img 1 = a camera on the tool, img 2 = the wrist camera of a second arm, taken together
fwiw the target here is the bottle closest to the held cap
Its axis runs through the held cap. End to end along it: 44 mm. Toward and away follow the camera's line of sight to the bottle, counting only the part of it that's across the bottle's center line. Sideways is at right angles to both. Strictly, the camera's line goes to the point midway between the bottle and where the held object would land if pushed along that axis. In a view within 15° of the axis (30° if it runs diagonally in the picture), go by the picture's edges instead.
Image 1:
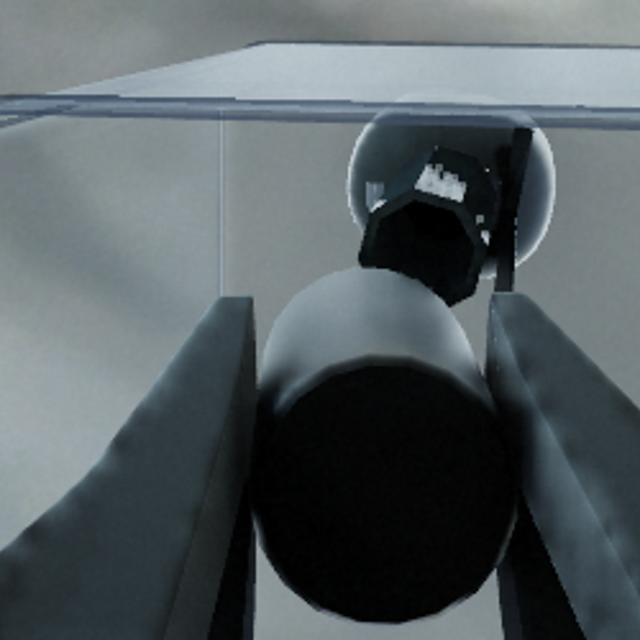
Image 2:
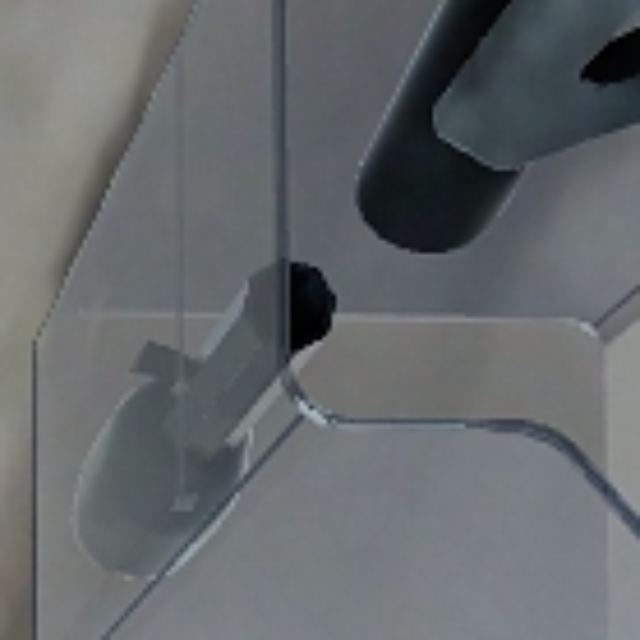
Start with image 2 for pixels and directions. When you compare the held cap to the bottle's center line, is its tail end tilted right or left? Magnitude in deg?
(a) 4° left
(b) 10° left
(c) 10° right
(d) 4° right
b
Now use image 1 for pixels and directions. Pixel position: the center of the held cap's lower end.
(366, 370)
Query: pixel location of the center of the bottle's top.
(421, 252)
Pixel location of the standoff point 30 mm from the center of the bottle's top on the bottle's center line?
(395, 311)
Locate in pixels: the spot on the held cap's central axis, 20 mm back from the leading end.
(372, 414)
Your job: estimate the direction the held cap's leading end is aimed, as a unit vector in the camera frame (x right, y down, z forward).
[0.01, 0.06, 1.00]
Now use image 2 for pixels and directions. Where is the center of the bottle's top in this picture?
(289, 305)
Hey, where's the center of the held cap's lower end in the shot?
(428, 191)
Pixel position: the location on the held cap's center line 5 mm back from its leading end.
(444, 162)
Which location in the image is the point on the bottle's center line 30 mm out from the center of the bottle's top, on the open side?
(382, 182)
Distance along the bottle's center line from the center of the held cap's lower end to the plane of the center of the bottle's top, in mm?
32.2 mm
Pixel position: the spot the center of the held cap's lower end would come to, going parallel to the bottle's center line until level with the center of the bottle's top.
(322, 321)
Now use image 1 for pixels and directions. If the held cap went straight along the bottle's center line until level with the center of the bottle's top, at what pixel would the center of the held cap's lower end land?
(399, 296)
